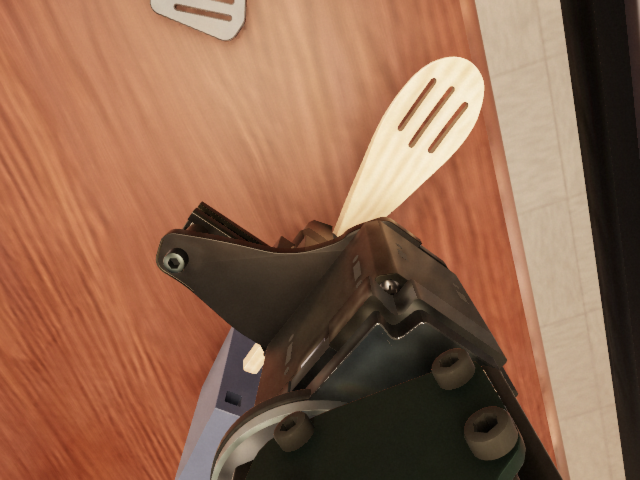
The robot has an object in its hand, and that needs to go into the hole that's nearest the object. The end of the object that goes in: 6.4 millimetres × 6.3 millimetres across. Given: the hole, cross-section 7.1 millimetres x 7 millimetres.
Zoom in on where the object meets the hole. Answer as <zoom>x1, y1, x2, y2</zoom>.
<zoom>190, 330, 290, 430</zoom>
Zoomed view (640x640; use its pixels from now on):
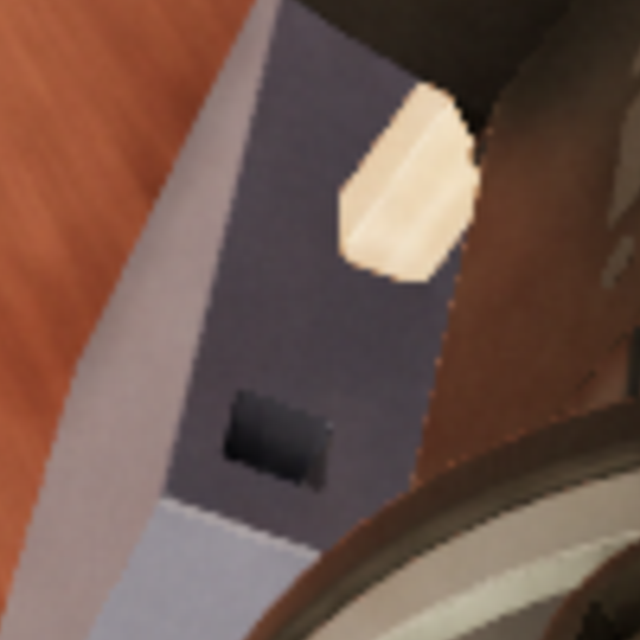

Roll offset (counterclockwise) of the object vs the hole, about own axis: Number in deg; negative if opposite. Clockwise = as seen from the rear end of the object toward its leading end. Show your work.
Across its leading end, its midline runs from [336, 227] to [419, 261]
Matched to the hole, that would run from [336, 223] to [418, 265]
So it's rolled about 8° counterclockwise
Answer: +8

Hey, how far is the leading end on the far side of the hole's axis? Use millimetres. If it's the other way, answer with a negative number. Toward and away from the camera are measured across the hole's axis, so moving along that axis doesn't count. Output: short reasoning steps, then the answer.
Leading end at [377, 244], hole at [279, 439]
Gap along the axis ≈ 13.5 mm
Pushed straight in, it lands at [296, 401]
Its miss has a component of 41.5 px to the far side
Scale that way ≈ 9.67 px/mm
Offset = 41.5 / 9.67 = 4.3 mm
Answer: +4.3
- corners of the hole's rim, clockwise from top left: [236, 386], [334, 422], [322, 493], [221, 456]
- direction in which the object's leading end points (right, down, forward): [-0.55, 0.78, 0.30]
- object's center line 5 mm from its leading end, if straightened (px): [408, 185]
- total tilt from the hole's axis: 7°
